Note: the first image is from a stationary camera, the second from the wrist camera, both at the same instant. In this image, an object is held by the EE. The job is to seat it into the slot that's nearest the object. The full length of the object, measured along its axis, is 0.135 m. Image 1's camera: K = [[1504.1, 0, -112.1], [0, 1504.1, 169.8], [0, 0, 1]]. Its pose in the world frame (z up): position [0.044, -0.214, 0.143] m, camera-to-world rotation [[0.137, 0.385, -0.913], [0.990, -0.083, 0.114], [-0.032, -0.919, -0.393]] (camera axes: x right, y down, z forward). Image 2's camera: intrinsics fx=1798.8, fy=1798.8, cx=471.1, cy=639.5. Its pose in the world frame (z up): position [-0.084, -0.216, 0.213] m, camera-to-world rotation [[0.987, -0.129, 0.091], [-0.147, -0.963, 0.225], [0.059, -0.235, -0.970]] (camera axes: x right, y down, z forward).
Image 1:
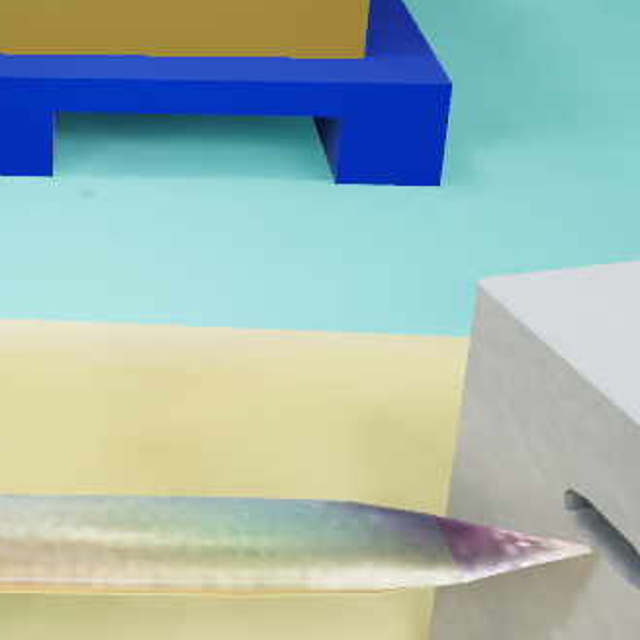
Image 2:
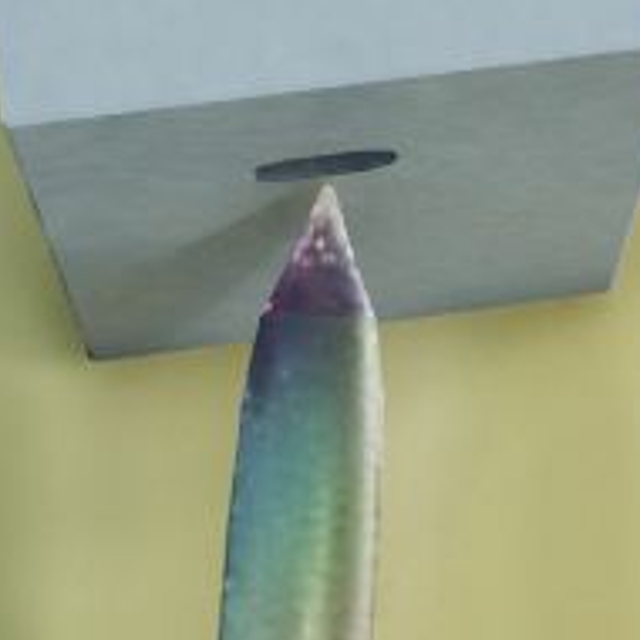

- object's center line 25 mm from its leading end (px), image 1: (349, 545)
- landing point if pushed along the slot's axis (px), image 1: (605, 547)
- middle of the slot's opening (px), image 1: (606, 538)
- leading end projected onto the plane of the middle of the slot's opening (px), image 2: (325, 170)
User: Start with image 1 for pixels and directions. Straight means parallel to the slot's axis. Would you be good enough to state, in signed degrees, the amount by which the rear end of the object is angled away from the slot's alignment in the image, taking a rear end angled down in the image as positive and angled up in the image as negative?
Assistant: -9°
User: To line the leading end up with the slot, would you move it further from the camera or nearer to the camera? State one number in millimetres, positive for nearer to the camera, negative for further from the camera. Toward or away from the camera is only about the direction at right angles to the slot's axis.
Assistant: +0.6
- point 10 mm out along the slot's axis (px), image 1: (518, 551)
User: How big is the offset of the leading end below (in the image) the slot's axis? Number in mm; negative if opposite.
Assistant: +0.8
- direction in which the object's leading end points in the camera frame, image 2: [0.05, -0.97, 0.24]
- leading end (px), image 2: (328, 185)
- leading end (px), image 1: (590, 549)
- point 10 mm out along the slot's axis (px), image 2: (339, 253)
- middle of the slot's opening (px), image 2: (324, 166)
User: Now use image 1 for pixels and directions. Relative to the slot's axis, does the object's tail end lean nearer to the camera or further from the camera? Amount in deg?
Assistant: 10° further
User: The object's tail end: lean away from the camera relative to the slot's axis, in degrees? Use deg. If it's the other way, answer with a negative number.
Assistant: +10
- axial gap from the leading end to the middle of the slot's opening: 1.7 mm
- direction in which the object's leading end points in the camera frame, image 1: [1.00, 0.00, -0.06]
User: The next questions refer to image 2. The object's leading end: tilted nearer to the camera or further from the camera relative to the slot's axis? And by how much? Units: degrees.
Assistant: 1° further
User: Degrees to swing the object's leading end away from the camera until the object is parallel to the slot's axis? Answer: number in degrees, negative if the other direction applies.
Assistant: -1
